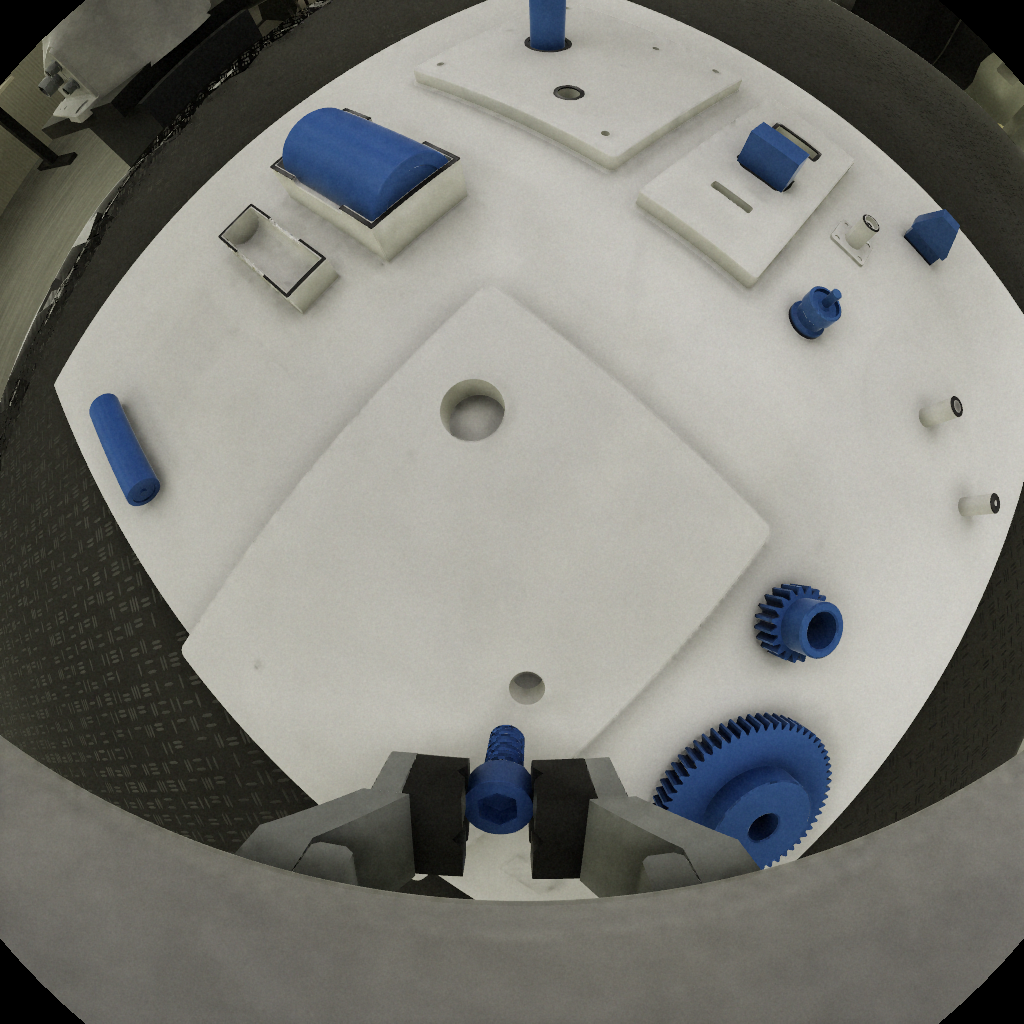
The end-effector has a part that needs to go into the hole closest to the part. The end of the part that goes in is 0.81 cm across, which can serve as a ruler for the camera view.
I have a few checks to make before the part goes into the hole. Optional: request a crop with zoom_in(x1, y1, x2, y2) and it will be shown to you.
zoom_in(410, 630, 620, 840)
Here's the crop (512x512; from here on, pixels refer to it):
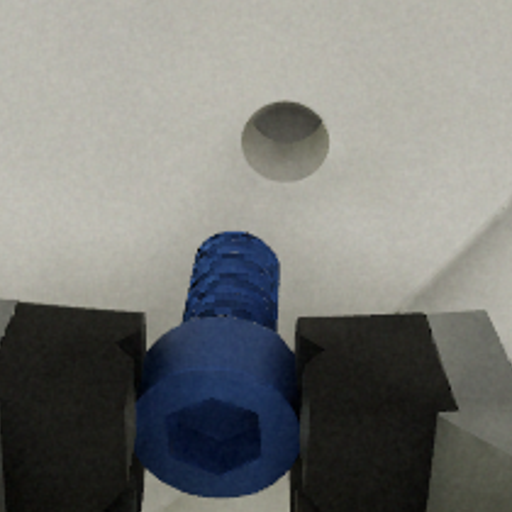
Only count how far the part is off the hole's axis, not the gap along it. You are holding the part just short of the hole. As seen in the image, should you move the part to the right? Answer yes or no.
Yes
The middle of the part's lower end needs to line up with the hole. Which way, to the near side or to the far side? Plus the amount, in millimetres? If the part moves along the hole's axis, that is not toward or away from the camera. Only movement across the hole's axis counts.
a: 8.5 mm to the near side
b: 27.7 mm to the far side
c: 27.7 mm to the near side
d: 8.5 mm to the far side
a
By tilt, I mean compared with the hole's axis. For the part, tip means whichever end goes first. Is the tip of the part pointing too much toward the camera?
Yes
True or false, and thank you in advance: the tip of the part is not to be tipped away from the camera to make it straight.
False
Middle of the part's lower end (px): (237, 266)
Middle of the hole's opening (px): (285, 142)
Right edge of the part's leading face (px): (280, 270)
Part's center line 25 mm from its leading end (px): (217, 414)
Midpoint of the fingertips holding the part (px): (219, 379)
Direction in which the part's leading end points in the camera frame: [0.05, 0.01, 1.00]
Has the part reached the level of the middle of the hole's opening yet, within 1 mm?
No
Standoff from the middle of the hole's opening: 14.1 mm
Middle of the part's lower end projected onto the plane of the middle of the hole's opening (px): (244, 212)
